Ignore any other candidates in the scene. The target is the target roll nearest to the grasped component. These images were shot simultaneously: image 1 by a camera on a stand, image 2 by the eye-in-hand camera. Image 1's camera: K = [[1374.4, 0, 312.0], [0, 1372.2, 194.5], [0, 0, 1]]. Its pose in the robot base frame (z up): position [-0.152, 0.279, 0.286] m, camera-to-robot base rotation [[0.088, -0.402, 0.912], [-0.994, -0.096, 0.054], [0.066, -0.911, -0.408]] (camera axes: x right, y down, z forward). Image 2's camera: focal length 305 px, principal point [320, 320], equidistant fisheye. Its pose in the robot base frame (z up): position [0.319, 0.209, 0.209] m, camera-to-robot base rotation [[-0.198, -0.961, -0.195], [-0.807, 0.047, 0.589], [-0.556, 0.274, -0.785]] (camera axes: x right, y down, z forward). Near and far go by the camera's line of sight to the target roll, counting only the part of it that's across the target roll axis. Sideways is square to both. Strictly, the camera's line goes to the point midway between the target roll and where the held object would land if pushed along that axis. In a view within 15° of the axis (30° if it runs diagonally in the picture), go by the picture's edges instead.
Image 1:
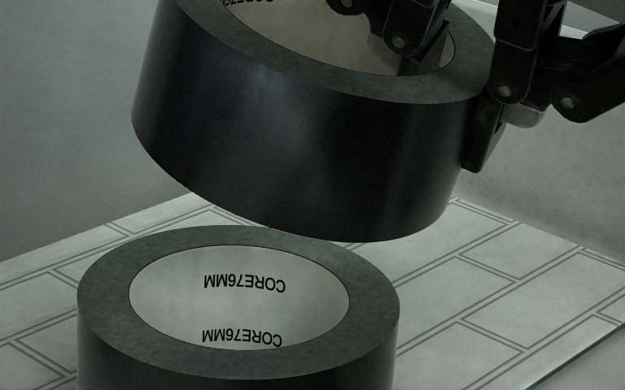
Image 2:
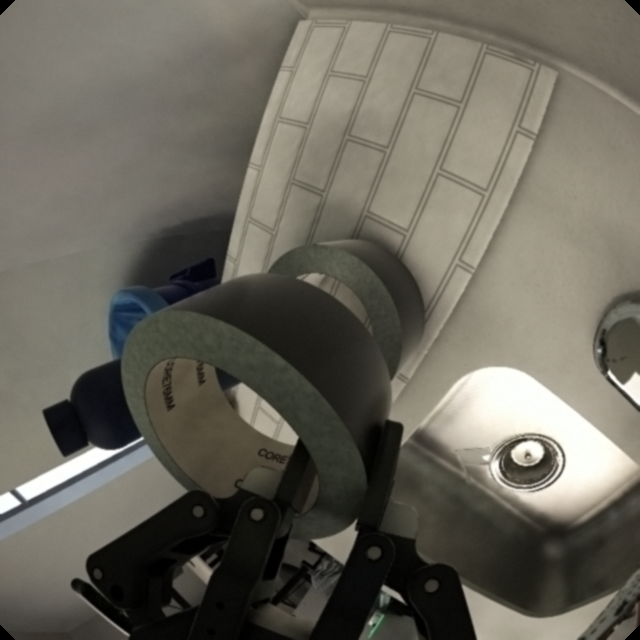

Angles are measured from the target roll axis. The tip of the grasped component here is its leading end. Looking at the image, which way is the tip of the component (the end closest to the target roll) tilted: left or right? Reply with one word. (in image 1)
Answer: left
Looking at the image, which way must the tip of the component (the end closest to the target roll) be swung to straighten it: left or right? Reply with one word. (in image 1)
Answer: right
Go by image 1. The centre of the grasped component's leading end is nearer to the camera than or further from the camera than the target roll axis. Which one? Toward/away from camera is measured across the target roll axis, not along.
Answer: Nearer
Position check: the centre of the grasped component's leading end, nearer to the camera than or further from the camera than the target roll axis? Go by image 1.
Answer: Nearer
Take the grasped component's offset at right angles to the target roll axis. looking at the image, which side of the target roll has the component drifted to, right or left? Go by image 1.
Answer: right
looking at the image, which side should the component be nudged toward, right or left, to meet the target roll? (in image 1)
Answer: left
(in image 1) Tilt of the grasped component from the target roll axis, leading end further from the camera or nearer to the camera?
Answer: Further
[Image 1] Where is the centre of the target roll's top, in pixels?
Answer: [239, 293]
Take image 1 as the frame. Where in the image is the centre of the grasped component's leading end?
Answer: [293, 146]
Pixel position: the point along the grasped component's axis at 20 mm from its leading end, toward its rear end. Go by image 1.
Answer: [310, 94]
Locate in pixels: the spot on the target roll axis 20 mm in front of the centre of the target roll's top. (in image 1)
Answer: [242, 242]
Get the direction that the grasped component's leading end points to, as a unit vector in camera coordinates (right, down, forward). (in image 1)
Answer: [-0.28, 0.83, 0.49]
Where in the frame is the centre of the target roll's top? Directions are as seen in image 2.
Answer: [319, 331]
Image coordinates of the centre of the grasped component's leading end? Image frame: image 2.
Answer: [279, 385]
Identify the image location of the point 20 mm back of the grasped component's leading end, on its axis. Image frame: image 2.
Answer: [258, 409]
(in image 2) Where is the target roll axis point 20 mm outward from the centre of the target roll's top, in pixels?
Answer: [300, 341]
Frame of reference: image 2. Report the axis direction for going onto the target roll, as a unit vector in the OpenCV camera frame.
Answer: [0.56, -0.27, 0.78]
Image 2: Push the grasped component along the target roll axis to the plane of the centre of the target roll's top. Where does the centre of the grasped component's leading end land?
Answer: [342, 343]
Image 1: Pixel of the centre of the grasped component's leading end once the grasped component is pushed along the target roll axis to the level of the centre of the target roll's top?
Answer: [283, 309]
